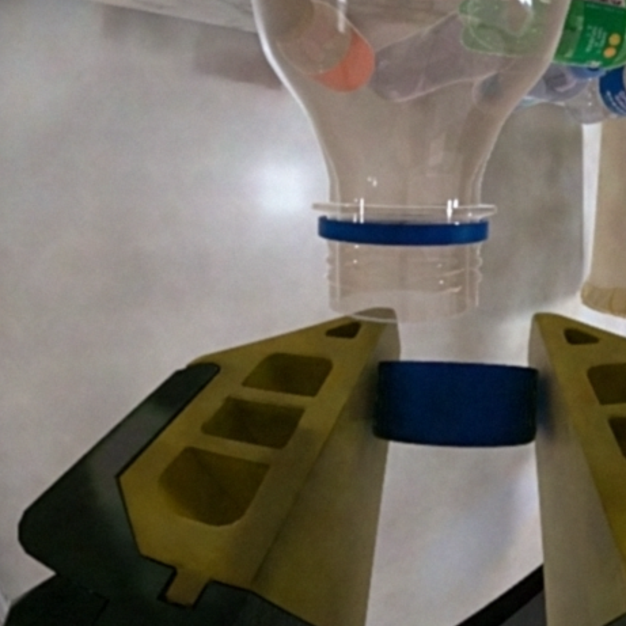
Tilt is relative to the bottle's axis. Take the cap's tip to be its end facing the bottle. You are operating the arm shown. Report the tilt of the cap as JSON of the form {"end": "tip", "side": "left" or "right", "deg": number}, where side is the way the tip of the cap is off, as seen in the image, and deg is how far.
{"end": "tip", "side": "right", "deg": 2}
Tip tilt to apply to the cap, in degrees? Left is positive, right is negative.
+2°
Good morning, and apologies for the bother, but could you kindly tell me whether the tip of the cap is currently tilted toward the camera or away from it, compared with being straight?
Away
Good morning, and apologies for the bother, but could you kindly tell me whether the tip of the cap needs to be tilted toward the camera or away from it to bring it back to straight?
Toward
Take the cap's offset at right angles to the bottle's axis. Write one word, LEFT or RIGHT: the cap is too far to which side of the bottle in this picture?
RIGHT
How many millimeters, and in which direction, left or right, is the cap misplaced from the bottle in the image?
9.0 mm, right
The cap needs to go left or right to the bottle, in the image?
Left
